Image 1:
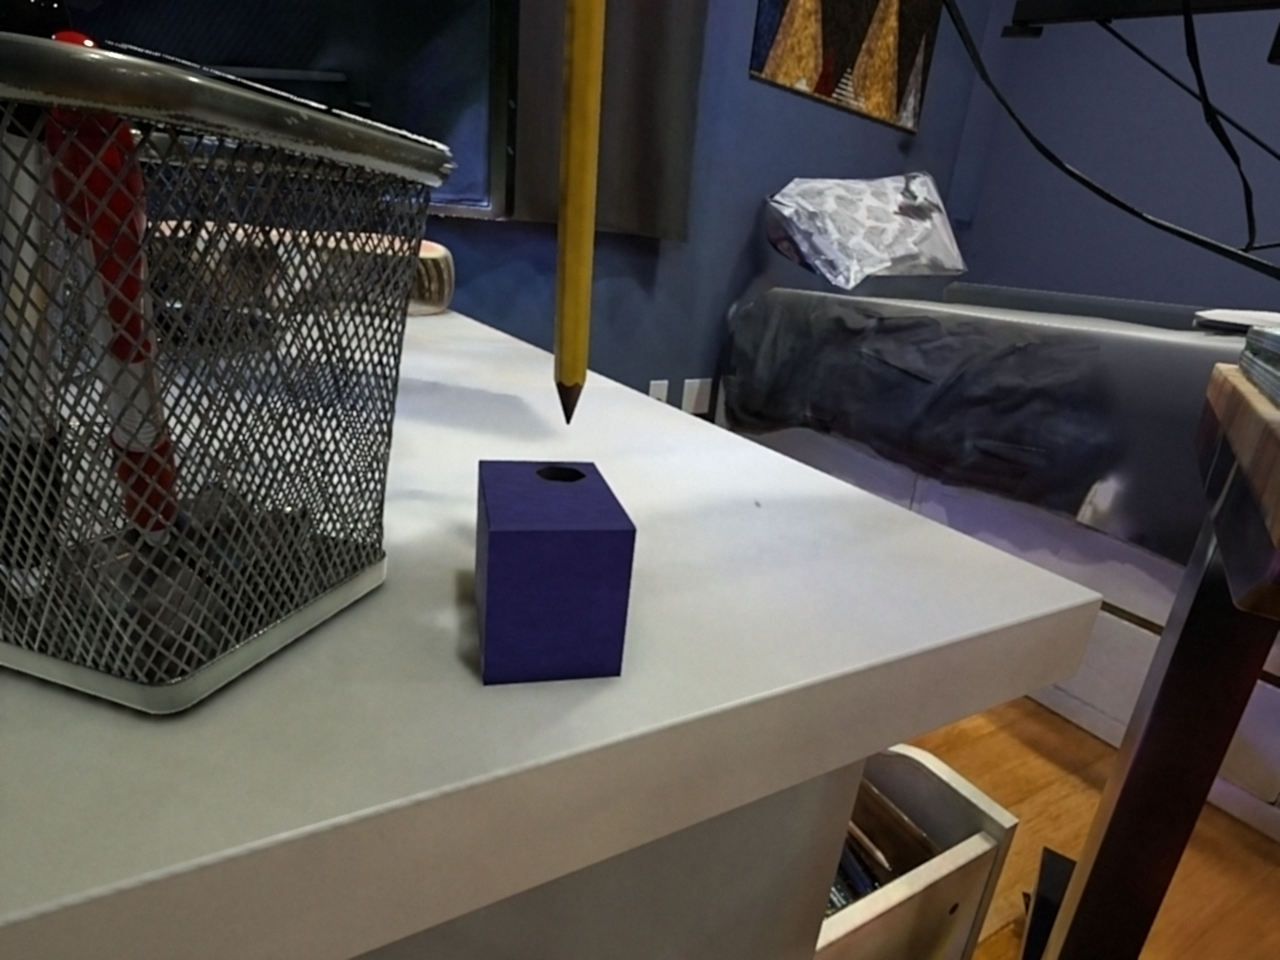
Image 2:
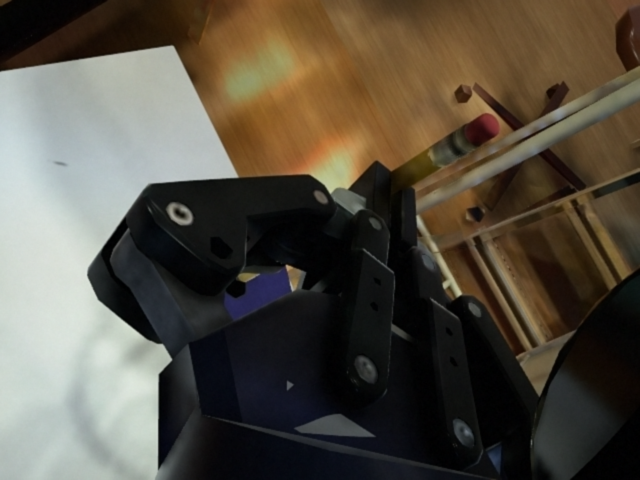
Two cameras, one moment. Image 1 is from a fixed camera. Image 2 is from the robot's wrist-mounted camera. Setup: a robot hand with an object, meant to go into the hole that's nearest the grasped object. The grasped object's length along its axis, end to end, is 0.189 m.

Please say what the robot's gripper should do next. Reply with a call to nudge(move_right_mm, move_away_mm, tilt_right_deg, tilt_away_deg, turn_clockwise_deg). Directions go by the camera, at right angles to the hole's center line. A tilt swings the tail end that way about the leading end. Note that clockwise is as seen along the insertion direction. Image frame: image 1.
nudge(-0.9, -3.9, 2, 2, 0)
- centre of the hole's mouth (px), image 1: [560, 474]
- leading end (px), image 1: [568, 424]
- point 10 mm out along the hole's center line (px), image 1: [563, 436]
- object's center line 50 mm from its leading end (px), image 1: [576, 216]
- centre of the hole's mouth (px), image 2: [235, 286]
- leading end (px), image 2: [236, 279]
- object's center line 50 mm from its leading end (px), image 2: [275, 255]
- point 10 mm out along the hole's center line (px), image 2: [241, 282]
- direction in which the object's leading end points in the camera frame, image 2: [-0.50, 0.29, 0.82]
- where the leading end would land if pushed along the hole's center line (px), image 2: [229, 285]
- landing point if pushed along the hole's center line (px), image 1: [564, 469]
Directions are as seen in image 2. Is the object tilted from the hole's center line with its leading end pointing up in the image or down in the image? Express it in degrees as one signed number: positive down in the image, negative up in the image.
-1
